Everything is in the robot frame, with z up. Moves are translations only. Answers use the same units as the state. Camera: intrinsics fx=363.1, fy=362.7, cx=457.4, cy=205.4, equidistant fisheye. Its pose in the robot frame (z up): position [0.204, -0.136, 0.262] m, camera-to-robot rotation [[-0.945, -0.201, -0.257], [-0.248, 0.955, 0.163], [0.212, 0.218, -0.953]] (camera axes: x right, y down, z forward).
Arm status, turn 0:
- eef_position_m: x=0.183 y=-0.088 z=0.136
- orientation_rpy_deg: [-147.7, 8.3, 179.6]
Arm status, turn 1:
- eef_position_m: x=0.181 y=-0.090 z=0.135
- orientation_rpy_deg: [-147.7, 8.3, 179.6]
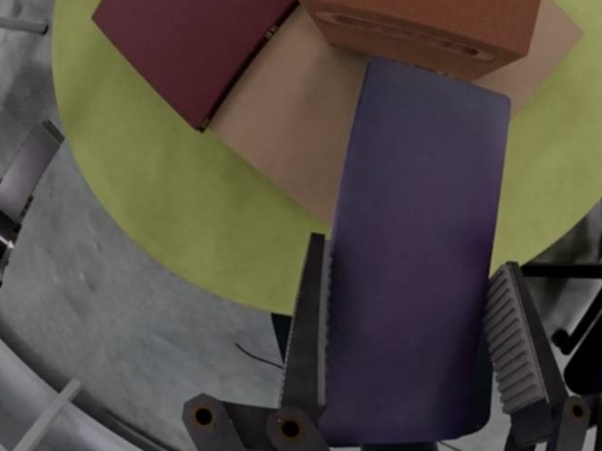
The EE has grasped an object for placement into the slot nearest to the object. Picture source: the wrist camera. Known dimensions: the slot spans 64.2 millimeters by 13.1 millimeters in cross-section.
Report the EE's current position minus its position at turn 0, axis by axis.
x=-0.002 y=-0.002 z=-0.001

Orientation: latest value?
[-147.7, 8.3, 179.6]

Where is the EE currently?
x=0.181 y=-0.090 z=0.135
